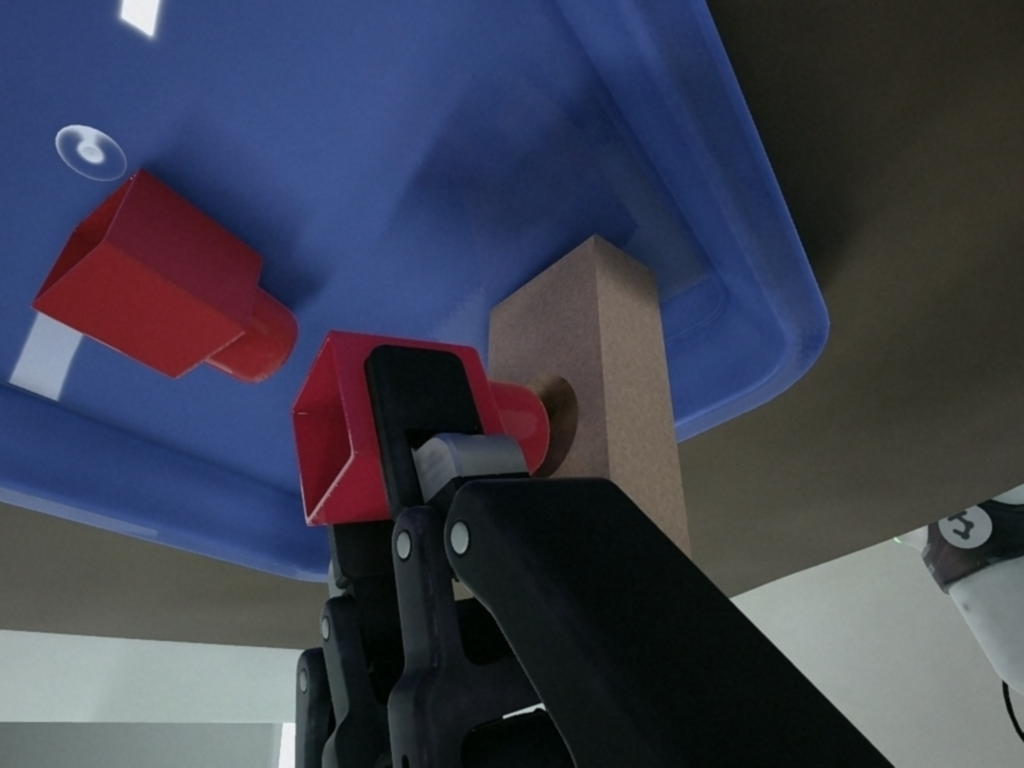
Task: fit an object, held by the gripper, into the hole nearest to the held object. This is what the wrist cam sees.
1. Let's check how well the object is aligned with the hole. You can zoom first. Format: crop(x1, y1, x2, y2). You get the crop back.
crop(300, 220, 700, 620)
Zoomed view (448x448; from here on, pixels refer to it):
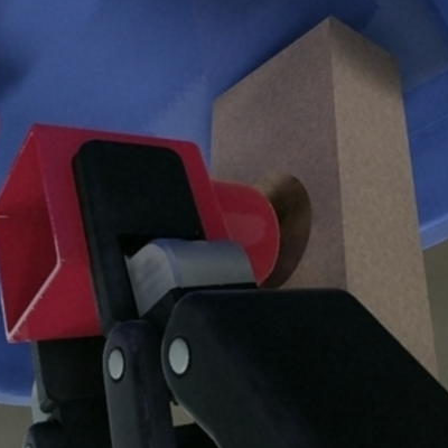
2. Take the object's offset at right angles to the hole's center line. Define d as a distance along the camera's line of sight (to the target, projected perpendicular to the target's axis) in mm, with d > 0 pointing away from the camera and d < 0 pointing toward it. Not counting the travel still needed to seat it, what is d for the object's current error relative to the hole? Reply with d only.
-1
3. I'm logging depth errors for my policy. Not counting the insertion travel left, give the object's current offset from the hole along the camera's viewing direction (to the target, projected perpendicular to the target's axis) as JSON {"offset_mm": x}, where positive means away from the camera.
{"offset_mm": -1}
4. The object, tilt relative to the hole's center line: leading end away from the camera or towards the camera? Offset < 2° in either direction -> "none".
Away
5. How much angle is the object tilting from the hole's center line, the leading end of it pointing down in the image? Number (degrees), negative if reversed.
-14
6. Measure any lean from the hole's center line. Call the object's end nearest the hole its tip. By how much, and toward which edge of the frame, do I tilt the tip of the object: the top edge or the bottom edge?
14° toward the bottom edge
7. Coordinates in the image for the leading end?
(252, 238)
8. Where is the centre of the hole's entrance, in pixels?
(266, 233)
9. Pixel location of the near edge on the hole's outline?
(306, 247)
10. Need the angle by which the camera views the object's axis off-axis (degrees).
52°
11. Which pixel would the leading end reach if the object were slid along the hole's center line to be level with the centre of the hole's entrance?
(265, 242)
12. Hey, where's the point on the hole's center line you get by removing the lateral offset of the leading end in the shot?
(253, 229)
